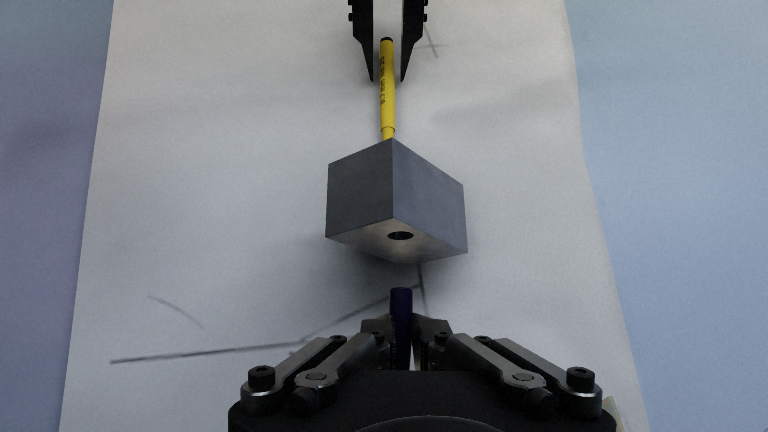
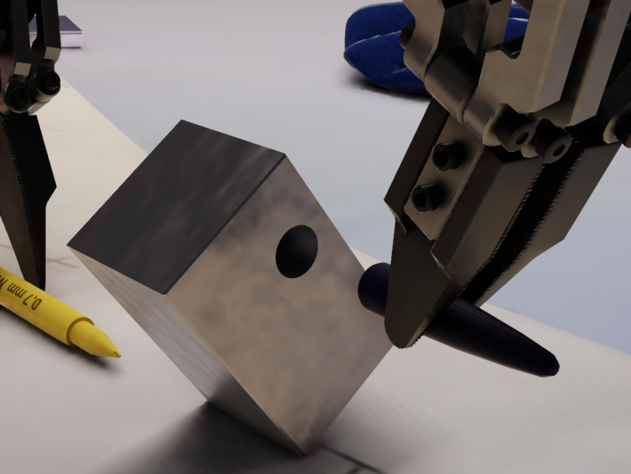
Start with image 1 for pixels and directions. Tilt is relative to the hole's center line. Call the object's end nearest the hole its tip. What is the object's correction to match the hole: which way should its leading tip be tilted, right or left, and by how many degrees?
Left, 2 degrees
